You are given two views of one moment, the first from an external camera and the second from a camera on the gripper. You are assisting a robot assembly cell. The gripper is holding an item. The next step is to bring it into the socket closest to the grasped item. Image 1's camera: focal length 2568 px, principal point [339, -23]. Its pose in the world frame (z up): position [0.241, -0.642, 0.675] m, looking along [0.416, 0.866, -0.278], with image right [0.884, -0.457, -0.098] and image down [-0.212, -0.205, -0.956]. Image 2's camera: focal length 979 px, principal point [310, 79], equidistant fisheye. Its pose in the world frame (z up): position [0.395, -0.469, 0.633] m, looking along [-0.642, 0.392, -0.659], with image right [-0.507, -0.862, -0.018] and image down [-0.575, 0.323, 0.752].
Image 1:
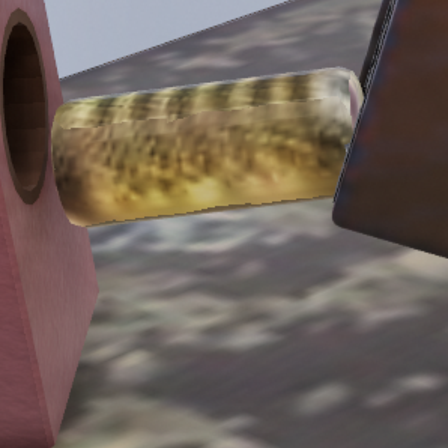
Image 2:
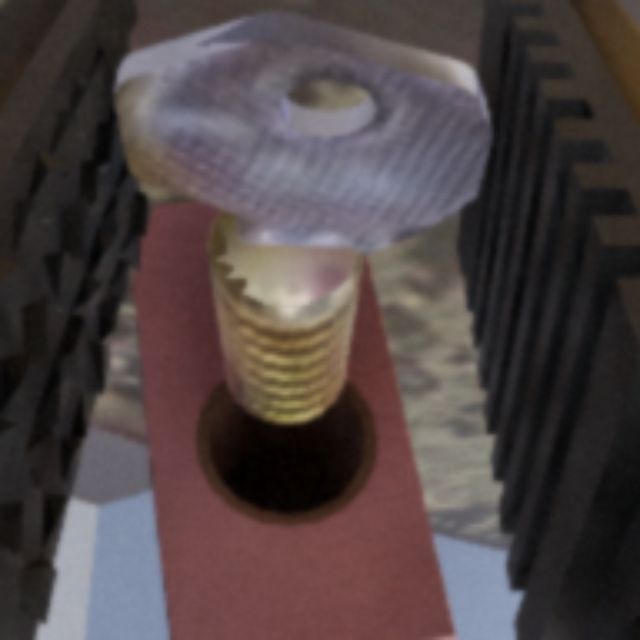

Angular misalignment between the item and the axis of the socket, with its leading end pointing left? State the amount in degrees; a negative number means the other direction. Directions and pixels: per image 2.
-1
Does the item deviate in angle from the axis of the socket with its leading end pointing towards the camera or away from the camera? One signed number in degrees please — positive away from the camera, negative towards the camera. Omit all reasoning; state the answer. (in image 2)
3
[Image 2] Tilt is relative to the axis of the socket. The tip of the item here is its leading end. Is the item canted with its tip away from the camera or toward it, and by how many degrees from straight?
Tip away from the camera, 3°
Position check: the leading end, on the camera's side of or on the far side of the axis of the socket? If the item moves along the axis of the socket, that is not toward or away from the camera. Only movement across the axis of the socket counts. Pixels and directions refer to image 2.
Far side
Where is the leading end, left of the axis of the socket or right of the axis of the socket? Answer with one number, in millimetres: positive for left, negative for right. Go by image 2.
1
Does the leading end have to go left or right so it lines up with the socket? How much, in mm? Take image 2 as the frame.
Right, 1 mm
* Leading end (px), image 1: [62, 166]
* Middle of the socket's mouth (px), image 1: [25, 106]
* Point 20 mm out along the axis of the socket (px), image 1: [231, 94]
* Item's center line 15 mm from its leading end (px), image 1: [214, 147]
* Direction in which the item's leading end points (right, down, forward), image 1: [-0.98, 0.13, 0.12]
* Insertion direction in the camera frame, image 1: [-0.99, 0.07, 0.12]
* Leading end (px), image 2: [285, 372]
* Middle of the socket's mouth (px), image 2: [286, 438]
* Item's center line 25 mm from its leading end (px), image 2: [285, 262]
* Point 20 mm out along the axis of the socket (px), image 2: [292, 358]
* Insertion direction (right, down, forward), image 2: [-0.05, 0.66, 0.75]
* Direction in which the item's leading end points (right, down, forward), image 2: [-0.02, 0.61, 0.79]
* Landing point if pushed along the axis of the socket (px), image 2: [284, 382]
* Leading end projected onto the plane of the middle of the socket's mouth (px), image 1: [34, 167]
